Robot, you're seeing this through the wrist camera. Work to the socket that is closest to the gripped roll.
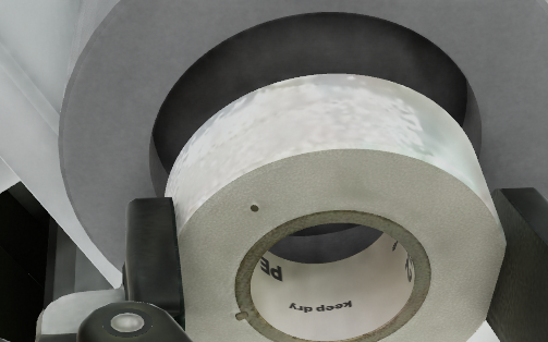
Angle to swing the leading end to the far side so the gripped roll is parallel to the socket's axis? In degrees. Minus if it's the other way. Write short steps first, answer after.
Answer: If it were straight, the gripped roll would be seen about 40° from end-on
It's seen about 39° from end-on
Its back end leans 40 - 39 = 1° to the near side, so its leading end points to the far side
Answer: -1
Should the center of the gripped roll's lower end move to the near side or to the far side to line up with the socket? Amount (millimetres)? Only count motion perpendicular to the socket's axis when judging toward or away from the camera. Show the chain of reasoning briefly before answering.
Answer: Leading end at (319, 207), socket at (312, 159)
Gap along the axis ≈ 8.2 mm
Pushed straight in, it lands at (315, 178)
Its miss has a component of 19.2 px to the far side
Scale that way ≈ 4.4 px/mm
Offset = 19.2 / 4.4 = 4.4 mm
Answer: Near side, 4.4 mm
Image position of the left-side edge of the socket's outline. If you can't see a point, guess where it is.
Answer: (152, 185)
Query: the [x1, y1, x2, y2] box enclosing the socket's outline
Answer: [149, 11, 481, 278]
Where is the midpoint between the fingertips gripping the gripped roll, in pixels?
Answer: (323, 237)
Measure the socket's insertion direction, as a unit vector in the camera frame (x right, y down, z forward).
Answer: [0.03, -0.68, 0.73]
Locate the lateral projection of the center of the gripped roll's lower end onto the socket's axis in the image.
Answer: (317, 188)
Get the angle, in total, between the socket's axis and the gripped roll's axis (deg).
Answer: 1°
